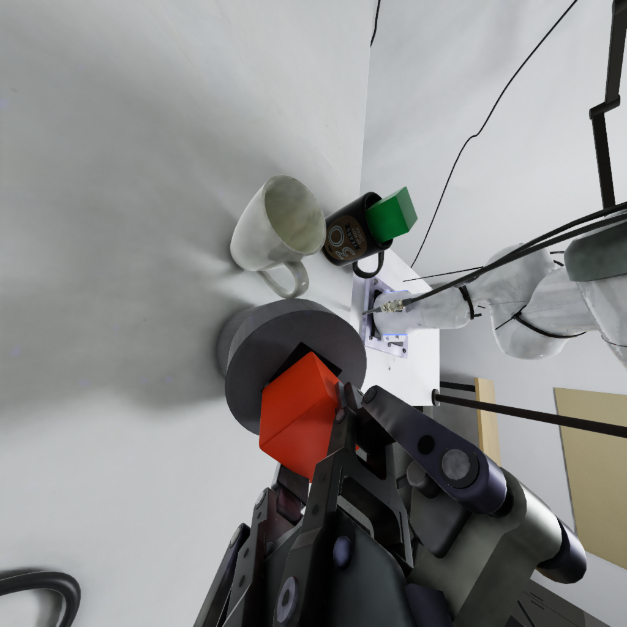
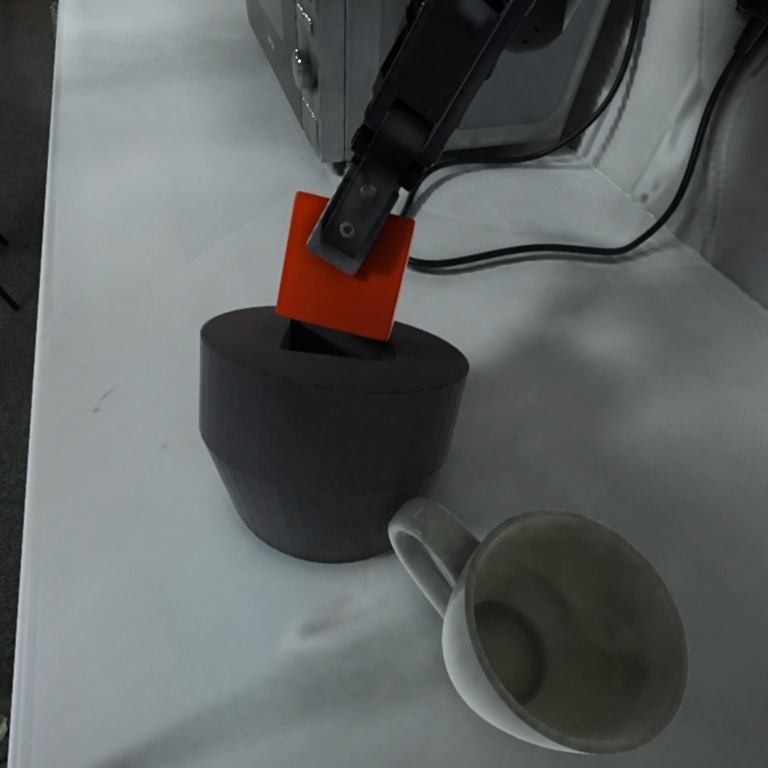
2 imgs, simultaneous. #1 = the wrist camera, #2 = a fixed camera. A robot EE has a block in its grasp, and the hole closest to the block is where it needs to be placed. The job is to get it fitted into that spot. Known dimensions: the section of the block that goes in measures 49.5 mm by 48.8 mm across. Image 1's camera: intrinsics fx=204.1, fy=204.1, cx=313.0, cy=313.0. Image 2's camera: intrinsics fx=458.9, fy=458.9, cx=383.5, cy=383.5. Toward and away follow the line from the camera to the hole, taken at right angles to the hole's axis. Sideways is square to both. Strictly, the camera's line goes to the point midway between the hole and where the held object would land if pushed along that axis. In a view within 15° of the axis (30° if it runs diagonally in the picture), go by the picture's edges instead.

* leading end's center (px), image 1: (305, 388)
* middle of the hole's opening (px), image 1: (303, 380)
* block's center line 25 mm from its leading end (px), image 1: (311, 411)
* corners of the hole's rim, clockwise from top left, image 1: (300, 341), (342, 370), (306, 414), (259, 391)
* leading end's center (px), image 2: (339, 322)
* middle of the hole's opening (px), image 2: (340, 338)
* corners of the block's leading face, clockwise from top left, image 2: (274, 314), (301, 306), (392, 328), (387, 342)
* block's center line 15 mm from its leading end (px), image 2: (346, 290)
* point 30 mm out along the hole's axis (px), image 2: (348, 275)
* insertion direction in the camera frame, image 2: [-0.16, 0.92, 0.36]
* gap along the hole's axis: 7.4 mm
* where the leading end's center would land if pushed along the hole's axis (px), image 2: (337, 337)
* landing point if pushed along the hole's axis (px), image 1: (303, 382)
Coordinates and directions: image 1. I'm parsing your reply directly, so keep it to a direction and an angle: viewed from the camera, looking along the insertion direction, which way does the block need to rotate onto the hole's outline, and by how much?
counterclockwise 10°
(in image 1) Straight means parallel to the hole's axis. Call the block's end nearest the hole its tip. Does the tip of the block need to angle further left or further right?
Further left
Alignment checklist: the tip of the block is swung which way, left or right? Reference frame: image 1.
right
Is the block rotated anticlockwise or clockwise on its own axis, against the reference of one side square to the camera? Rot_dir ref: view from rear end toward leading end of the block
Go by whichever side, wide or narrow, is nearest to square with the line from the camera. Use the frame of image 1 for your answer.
anticlockwise
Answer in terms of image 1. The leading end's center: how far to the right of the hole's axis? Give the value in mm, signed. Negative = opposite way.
-1.1
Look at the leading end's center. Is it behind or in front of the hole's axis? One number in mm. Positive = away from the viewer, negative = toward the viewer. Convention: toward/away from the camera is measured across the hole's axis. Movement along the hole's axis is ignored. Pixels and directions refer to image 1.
+2.0
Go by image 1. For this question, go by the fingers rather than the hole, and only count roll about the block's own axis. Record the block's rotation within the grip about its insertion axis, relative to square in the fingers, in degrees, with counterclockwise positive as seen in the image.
-11°
